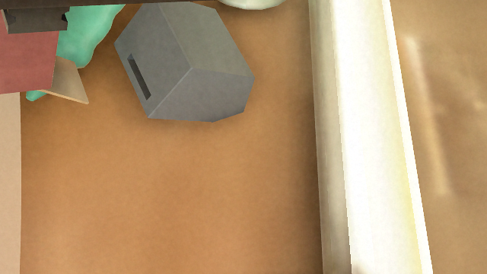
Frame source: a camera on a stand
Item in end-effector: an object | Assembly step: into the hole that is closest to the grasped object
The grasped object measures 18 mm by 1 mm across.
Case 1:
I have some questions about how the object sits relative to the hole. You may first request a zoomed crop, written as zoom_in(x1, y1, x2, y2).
zoom_in(10, 10, 170, 170)
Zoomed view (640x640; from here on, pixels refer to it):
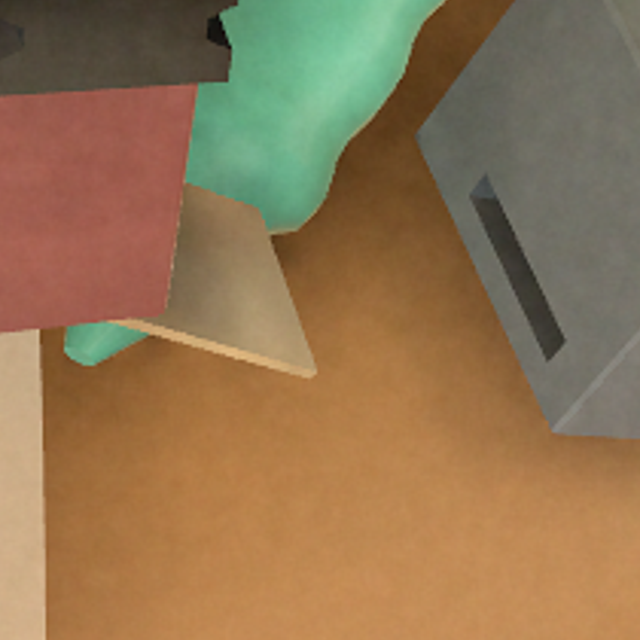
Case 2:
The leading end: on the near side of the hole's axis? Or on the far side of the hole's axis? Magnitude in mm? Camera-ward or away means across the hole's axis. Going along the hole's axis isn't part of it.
1.8 mm to the far side
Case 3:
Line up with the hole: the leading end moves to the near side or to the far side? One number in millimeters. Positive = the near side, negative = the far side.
1.8
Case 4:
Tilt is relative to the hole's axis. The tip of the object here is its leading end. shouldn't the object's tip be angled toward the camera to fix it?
yes
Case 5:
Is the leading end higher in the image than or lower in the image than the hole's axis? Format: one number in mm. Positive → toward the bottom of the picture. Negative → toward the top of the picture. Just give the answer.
4.6
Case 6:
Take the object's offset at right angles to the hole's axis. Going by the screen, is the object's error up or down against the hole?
The error is down on the screen.
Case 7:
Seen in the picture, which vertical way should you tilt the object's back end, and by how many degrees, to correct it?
Down, 9.5°
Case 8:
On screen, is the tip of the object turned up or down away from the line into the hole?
down
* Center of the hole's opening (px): (516, 266)
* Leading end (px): (284, 291)
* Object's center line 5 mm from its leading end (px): (236, 276)
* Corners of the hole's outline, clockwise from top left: (485, 173), (566, 341), (547, 363), (468, 195)
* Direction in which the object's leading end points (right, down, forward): [0.54, 0.17, 0.82]
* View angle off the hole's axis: 51.7°
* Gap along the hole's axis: 22.7 mm
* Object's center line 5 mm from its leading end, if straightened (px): (231, 286)
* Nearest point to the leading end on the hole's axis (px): (301, 238)
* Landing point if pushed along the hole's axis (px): (498, 315)
